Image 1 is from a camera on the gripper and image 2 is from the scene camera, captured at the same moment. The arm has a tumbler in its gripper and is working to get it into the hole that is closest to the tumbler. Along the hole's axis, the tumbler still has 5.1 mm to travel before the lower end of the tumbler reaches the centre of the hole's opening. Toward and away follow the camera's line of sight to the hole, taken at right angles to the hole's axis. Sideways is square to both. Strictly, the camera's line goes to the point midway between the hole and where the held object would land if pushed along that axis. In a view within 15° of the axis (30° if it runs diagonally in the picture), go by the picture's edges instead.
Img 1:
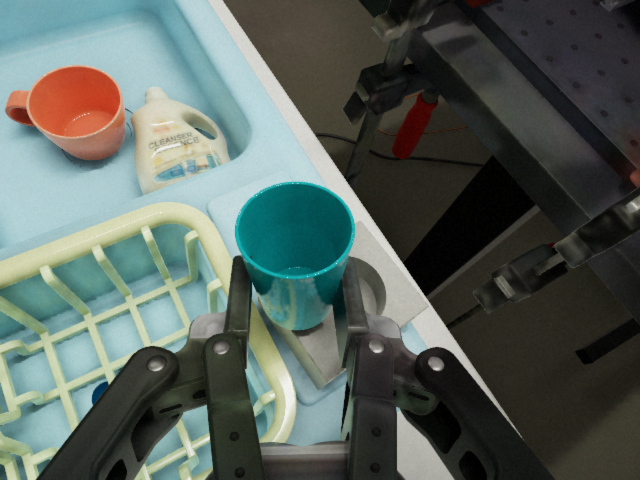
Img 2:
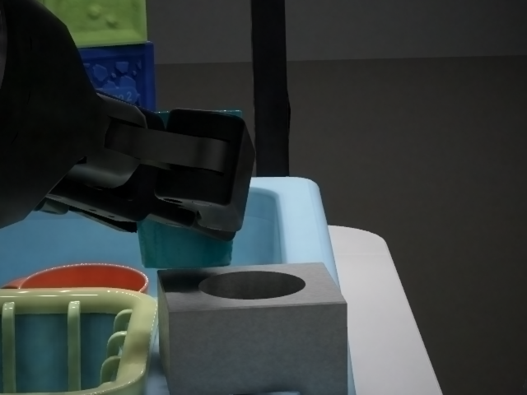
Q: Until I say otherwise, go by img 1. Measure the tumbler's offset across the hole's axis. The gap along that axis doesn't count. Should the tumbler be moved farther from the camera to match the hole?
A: Yes
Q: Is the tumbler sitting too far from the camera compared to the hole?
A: No
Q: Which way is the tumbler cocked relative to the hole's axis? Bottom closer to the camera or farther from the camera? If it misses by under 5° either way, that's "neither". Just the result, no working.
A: Closer
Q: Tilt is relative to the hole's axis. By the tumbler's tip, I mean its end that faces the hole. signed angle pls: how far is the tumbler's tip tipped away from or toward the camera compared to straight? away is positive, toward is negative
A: -6.6°
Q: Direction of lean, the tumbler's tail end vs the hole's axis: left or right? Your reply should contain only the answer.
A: Left
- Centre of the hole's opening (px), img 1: [347, 293]
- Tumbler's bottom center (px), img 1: [297, 298]
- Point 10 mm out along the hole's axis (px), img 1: [351, 286]
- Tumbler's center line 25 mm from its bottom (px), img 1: [296, 268]
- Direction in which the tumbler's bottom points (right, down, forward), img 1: [-0.02, 0.56, 0.83]
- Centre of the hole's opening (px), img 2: [252, 284]
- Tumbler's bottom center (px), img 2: [186, 266]
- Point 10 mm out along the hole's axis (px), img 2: [251, 256]
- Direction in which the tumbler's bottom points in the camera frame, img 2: [0.03, 1.00, 0.02]
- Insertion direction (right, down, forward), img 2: [0.02, 0.97, 0.23]
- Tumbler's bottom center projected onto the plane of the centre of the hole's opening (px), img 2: [187, 280]
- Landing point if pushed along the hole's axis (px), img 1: [296, 301]
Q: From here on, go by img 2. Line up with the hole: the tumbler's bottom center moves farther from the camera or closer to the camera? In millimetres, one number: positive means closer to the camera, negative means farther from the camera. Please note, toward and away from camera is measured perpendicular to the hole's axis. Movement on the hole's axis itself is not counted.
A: 7.5
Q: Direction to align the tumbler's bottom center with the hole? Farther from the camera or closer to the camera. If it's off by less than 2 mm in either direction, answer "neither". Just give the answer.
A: Closer
